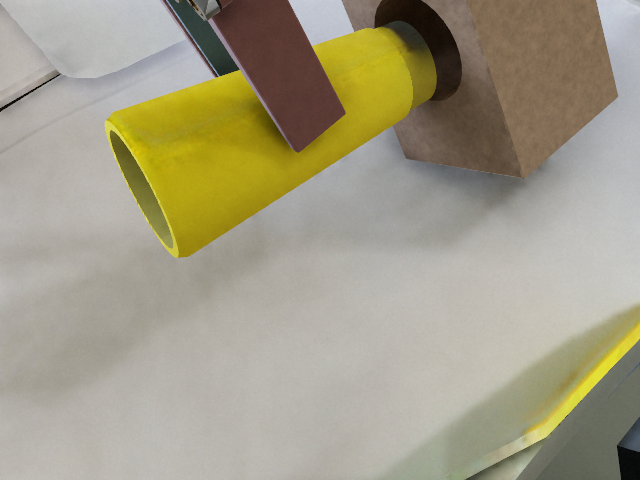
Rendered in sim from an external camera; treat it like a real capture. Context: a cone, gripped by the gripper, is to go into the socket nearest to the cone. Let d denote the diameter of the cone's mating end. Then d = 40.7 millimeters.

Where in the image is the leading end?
(409, 61)
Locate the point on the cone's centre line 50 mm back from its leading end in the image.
(299, 114)
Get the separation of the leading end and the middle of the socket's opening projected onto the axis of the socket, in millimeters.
5.4 mm
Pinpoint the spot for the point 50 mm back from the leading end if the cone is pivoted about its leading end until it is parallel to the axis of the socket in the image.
(312, 131)
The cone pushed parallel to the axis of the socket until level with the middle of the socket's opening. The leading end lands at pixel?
(418, 55)
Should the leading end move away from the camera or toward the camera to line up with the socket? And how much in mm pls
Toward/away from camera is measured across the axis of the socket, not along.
toward, 0.7 mm
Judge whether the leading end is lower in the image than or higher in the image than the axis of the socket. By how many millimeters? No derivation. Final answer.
lower, 2.4 mm
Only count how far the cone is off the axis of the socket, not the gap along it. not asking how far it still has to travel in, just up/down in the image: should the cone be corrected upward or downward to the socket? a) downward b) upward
b
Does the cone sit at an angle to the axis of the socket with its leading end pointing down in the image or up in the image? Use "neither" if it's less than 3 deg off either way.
down
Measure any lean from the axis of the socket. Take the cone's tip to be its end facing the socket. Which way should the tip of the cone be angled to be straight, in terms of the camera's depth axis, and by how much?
Away from the camera, 3°
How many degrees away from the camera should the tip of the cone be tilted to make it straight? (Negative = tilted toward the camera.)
3°
